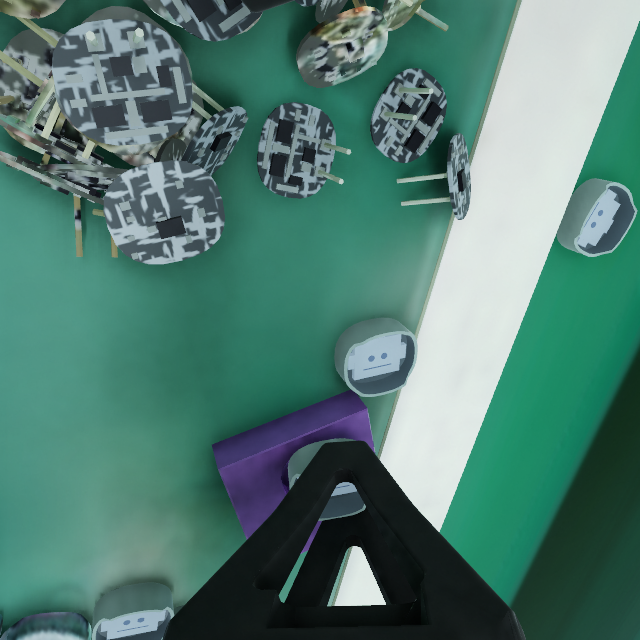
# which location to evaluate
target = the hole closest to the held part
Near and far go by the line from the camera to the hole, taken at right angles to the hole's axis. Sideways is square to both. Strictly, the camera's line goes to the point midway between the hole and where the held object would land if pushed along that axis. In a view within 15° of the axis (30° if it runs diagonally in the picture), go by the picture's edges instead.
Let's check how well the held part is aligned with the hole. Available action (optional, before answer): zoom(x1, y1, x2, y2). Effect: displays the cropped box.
zoom(240, 370, 410, 540)
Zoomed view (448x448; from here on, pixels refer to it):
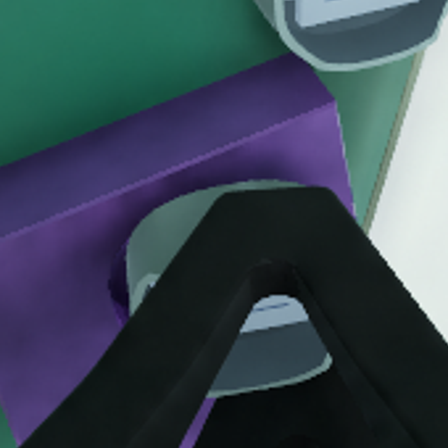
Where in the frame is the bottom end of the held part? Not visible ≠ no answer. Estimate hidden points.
(235, 253)
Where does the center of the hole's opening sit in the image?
(213, 266)
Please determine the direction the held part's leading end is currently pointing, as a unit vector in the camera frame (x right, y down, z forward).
[-0.12, -0.47, 0.87]
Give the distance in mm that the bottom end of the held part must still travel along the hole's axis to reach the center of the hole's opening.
6.0 mm
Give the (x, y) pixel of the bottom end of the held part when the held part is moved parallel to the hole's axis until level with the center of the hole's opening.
(219, 223)
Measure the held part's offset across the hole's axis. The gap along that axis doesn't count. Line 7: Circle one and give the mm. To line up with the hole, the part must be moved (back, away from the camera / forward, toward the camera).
Back, away from the camera, 6.5 mm
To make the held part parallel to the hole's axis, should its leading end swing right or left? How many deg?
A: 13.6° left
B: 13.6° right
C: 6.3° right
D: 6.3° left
A
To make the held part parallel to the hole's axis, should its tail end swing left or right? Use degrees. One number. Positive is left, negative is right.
-13.6
